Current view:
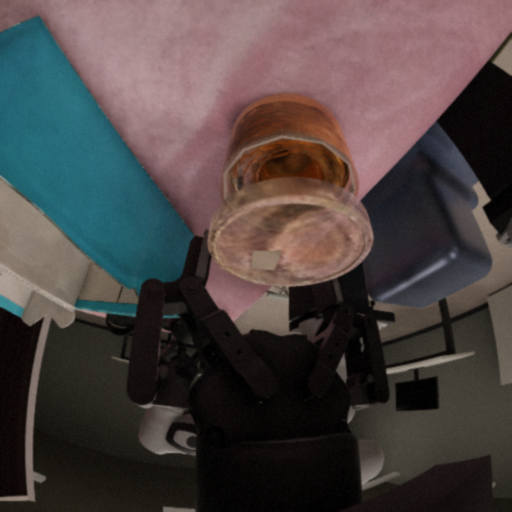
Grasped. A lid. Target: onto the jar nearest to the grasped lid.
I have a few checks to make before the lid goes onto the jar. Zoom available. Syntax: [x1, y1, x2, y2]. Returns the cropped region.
[180, 30, 450, 300]
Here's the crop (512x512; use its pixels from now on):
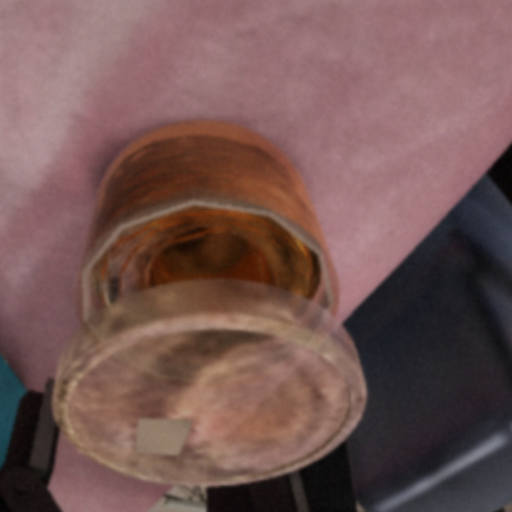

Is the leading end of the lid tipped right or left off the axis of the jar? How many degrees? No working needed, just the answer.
left, 1°

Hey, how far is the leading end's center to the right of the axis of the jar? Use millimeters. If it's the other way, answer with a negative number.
-0.2

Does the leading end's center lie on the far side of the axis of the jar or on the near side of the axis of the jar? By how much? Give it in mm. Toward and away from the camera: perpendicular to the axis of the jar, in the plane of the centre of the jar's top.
far side, 6.8 mm

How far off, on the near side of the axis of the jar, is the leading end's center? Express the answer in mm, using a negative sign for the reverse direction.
-6.8

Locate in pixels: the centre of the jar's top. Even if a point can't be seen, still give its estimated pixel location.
(207,308)

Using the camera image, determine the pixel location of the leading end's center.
(209,392)

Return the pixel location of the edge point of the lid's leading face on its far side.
(210,460)

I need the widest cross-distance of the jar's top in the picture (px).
250 px

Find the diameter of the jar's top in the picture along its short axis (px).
178 px

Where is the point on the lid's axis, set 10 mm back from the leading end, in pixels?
(210,422)

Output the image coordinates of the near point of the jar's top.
(201,201)

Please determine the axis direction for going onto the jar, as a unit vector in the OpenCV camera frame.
[0.06, -0.86, 0.50]

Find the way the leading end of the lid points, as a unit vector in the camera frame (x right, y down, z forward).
[0.04, -0.86, 0.50]

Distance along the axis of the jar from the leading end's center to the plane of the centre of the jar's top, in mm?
27.4 mm

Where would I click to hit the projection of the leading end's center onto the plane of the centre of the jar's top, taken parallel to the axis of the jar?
(207,323)
